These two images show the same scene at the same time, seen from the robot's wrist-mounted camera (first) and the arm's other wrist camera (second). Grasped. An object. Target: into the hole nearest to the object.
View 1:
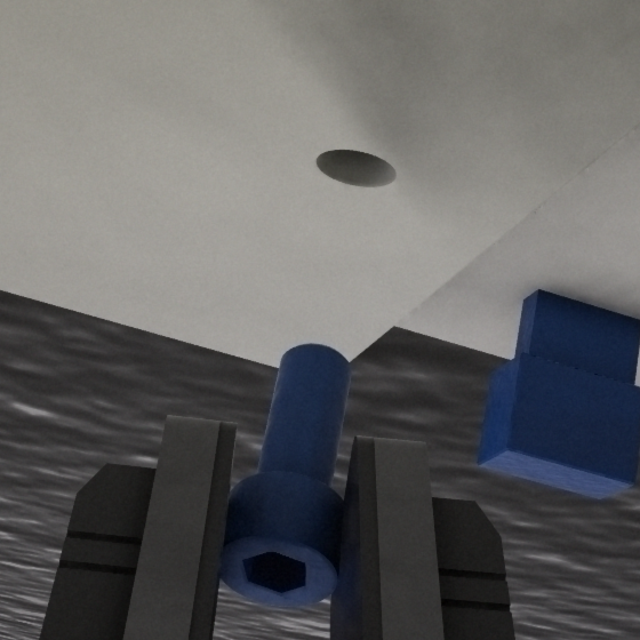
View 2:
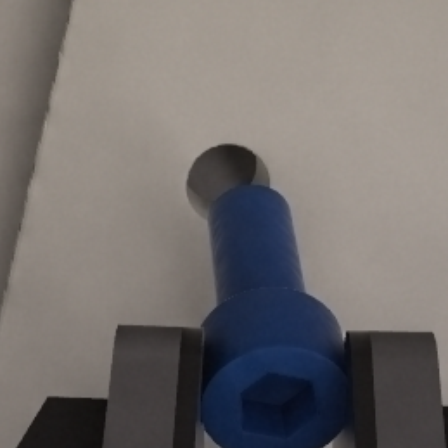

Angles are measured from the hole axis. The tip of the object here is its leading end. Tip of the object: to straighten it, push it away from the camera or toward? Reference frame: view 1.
Toward
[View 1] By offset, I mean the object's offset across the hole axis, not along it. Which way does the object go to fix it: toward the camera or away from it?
Toward the camera, 1.7 mm.
